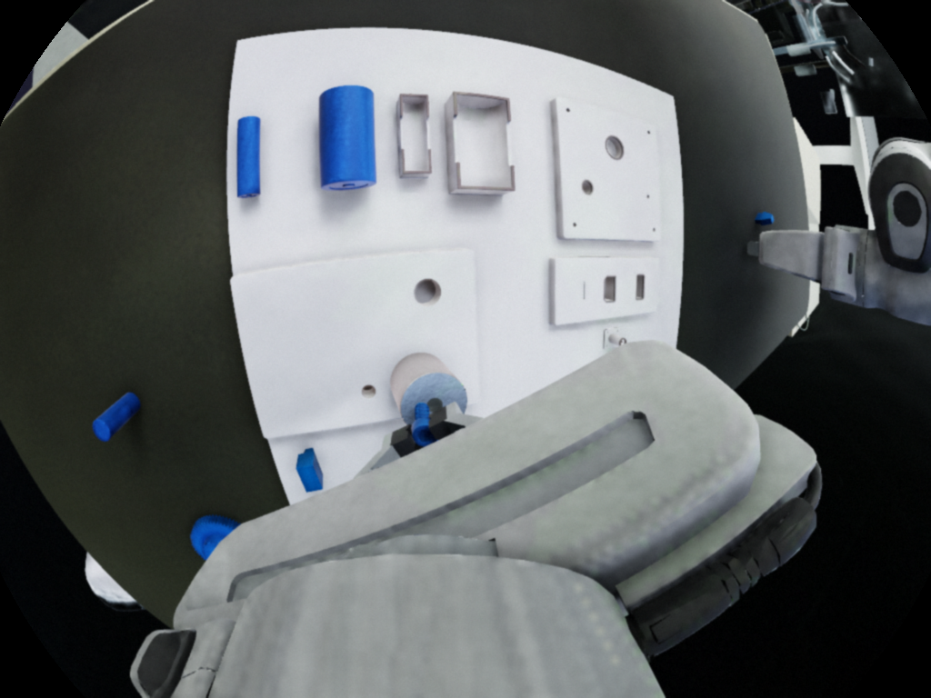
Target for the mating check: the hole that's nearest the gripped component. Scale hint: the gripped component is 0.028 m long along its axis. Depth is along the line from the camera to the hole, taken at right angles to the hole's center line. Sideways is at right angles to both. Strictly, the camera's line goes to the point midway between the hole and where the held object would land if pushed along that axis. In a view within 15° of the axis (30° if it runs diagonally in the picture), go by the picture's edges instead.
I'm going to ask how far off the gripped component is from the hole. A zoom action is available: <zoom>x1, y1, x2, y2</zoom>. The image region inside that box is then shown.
<zoom>380, 360, 480, 460</zoom>
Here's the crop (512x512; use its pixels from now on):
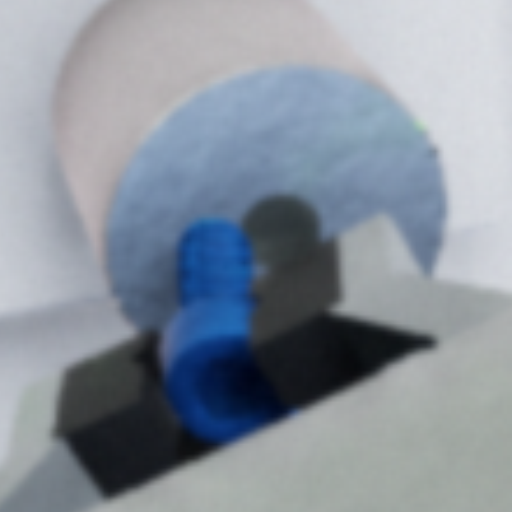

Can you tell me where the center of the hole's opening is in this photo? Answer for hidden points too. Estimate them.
(280, 232)

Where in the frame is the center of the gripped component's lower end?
(214, 250)

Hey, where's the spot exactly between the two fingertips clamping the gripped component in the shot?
(242, 352)

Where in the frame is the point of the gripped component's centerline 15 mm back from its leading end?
(223, 321)

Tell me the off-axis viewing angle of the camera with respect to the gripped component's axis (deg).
29

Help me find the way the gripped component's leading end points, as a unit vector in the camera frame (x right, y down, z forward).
[-0.17, -0.32, 0.93]

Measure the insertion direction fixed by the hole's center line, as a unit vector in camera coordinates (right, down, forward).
[-0.33, -0.26, 0.91]

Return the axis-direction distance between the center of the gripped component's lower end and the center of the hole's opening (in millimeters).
1

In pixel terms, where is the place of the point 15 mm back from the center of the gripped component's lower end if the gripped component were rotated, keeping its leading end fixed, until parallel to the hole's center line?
(248, 312)

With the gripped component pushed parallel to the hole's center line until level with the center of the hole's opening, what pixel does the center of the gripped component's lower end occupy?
(211, 245)

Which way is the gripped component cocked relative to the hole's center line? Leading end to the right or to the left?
right

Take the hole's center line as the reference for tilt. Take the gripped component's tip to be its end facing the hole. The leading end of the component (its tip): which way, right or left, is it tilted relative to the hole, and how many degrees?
Right, 10°

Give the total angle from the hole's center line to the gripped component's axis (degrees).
10
